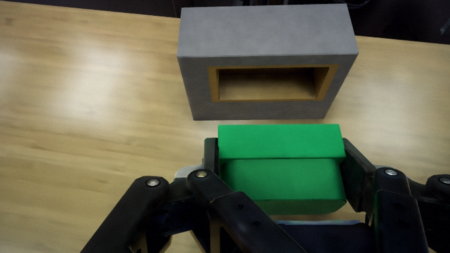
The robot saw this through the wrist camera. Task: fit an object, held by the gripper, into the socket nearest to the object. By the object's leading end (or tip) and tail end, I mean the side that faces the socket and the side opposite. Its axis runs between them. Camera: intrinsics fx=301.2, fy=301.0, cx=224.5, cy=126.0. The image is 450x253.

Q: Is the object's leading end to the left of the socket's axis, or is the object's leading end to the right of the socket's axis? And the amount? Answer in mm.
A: 0 mm
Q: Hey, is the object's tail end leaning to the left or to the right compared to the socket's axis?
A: right
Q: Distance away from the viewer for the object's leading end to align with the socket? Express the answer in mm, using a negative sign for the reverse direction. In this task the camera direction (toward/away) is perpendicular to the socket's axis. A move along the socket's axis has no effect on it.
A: 0
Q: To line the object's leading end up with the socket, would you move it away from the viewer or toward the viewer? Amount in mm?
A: 0 mm
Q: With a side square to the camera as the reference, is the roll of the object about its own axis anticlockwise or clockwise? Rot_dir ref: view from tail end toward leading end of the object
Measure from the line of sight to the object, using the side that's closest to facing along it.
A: clockwise
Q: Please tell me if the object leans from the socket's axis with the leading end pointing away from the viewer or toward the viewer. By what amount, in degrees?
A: 2° away
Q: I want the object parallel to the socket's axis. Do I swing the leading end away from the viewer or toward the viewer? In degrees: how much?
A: 2° toward
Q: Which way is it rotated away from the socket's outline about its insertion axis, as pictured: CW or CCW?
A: CW
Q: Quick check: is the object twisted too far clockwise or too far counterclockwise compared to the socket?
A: clockwise
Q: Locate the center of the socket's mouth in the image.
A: x=269, y=84
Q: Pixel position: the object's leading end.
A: x=274, y=138
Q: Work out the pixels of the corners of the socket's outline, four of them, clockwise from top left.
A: x=215, y=68, x=330, y=66, x=316, y=98, x=218, y=100
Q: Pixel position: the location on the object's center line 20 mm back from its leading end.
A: x=278, y=171
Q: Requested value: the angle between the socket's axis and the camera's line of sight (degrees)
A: 55
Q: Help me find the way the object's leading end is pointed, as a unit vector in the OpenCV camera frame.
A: [-0.02, -0.86, 0.50]
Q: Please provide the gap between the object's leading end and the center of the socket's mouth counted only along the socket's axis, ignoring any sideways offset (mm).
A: 36
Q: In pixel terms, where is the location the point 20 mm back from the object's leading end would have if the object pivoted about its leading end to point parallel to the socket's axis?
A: x=277, y=172
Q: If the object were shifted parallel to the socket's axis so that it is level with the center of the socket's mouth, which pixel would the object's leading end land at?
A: x=270, y=84
